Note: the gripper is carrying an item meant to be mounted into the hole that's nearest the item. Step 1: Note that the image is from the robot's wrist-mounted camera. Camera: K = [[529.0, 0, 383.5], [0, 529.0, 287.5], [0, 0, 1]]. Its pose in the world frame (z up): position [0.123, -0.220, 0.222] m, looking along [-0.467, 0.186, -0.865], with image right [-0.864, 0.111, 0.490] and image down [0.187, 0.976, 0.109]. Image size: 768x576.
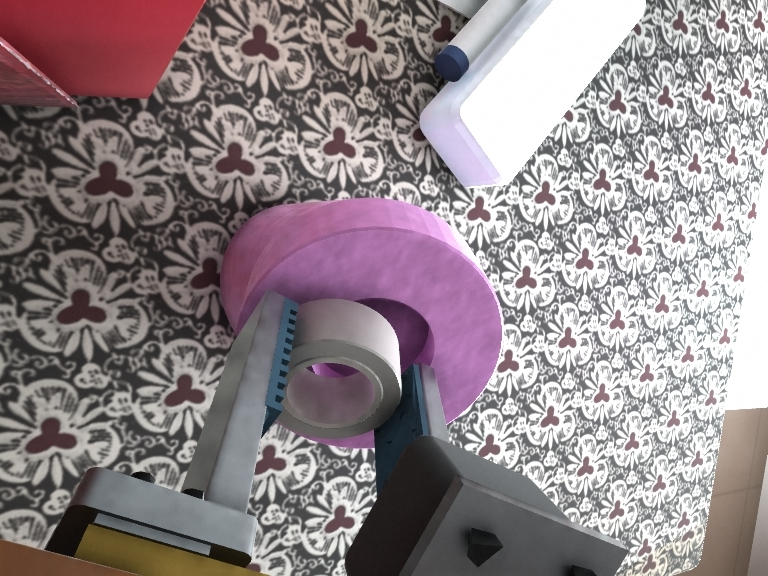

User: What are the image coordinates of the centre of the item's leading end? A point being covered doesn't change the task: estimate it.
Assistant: (334, 349)
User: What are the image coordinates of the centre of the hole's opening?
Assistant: (372, 352)
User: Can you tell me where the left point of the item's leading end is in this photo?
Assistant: (270, 351)
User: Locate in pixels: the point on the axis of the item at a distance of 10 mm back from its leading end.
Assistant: (332, 372)
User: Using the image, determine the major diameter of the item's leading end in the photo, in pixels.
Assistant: 129
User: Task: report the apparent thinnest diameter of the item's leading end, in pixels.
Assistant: 96
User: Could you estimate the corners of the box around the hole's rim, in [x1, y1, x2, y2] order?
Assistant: [309, 298, 434, 400]
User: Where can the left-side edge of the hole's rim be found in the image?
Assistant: (309, 357)
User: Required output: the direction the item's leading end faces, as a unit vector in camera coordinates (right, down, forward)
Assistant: [-0.02, -0.58, 0.81]
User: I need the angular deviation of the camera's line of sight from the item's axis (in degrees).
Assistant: 42
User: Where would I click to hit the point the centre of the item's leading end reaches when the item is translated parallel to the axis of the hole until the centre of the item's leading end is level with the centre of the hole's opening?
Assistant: (334, 341)
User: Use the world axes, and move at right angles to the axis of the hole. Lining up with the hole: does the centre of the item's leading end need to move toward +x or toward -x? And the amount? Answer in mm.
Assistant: 11 mm -x
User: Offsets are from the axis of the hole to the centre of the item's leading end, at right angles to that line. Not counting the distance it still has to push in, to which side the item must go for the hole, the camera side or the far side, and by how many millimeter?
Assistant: To the far side, 5 mm.
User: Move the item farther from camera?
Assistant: Yes
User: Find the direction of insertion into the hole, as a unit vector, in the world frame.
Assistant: [-0.41, -0.32, -0.85]
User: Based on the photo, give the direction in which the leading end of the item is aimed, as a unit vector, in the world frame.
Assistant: [-0.47, -0.42, -0.78]
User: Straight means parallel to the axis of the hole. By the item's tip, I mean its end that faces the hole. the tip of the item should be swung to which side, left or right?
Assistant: left
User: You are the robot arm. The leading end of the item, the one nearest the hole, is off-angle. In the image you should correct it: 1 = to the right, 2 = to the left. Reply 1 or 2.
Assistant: 2
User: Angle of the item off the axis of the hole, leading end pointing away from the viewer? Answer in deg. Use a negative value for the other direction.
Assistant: -6
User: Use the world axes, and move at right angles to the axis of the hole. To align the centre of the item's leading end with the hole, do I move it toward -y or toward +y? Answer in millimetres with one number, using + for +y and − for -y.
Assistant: 6
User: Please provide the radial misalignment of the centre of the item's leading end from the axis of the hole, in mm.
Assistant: 13
